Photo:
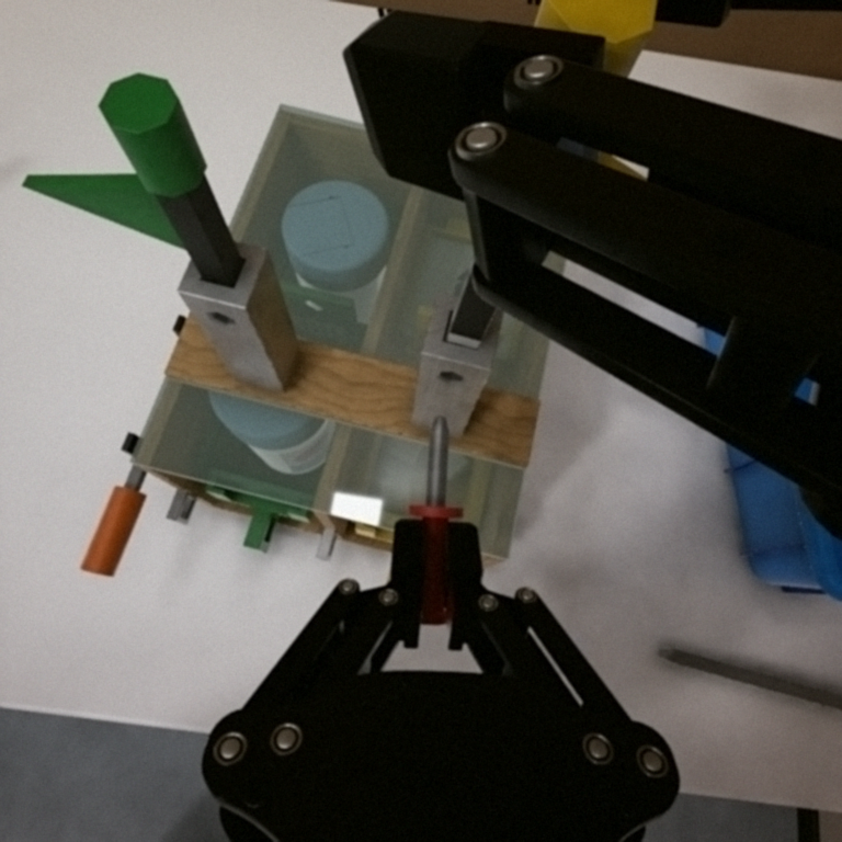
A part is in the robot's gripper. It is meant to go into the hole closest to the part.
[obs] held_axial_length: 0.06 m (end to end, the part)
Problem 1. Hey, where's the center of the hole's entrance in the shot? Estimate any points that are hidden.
[451, 377]
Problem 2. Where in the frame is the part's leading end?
[440, 416]
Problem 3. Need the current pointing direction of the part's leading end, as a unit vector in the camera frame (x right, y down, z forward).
[0.06, -0.99, 0.14]
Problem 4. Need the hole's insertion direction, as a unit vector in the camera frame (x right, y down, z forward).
[0.24, -0.92, 0.31]
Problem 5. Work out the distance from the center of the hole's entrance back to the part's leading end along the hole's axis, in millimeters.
9.6 mm
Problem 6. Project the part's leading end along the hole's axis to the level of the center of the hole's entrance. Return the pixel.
[447, 388]
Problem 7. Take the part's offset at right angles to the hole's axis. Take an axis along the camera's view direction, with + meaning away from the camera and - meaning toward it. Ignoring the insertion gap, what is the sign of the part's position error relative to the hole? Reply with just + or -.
+
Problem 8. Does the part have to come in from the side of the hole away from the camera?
Yes
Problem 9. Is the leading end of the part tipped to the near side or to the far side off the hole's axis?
Near side
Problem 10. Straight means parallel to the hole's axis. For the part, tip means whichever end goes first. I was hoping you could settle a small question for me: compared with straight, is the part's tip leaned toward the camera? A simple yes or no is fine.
Yes
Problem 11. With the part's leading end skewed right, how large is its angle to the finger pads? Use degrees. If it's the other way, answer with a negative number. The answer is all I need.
0
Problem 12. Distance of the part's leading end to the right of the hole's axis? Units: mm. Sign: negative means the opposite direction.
-0.3
